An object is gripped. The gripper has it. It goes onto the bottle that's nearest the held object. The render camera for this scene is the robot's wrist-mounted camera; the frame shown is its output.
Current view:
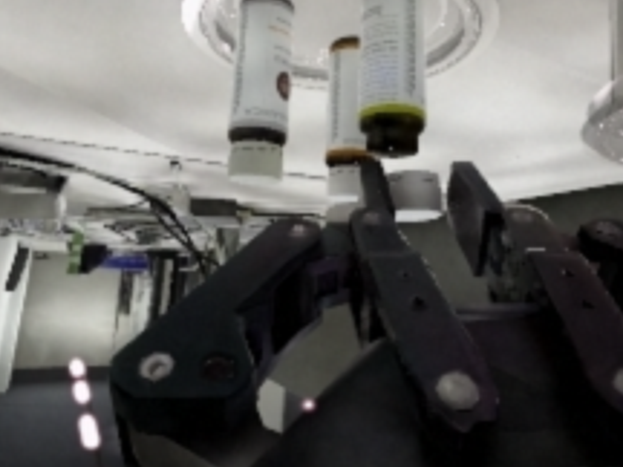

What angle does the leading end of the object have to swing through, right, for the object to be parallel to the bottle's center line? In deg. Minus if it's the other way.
2
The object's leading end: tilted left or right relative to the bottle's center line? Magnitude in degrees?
Left, 2 degrees
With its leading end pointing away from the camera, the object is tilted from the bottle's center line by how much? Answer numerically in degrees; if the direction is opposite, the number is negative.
3
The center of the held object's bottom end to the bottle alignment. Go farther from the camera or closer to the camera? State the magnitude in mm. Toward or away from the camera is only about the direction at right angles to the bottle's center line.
Hard to tell from this view: probably between 6.0 mm closer and 11.0 mm farther. I'd look again from closer, or from another side.
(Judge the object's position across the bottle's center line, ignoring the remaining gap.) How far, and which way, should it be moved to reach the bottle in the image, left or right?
6.0 mm left
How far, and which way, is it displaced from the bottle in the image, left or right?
6.0 mm right
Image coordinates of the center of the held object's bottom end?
(409, 177)
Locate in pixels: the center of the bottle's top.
(391, 152)
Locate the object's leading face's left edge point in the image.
(379, 178)
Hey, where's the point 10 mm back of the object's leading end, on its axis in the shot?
(410, 206)
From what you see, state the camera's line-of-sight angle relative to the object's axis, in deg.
75 degrees
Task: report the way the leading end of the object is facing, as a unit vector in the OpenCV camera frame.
[0.01, -0.95, 0.31]
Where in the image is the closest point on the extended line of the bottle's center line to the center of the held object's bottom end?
(391, 176)
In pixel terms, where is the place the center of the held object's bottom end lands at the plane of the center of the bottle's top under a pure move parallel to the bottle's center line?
(409, 153)
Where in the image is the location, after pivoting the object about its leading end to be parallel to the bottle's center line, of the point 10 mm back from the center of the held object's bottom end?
(409, 206)
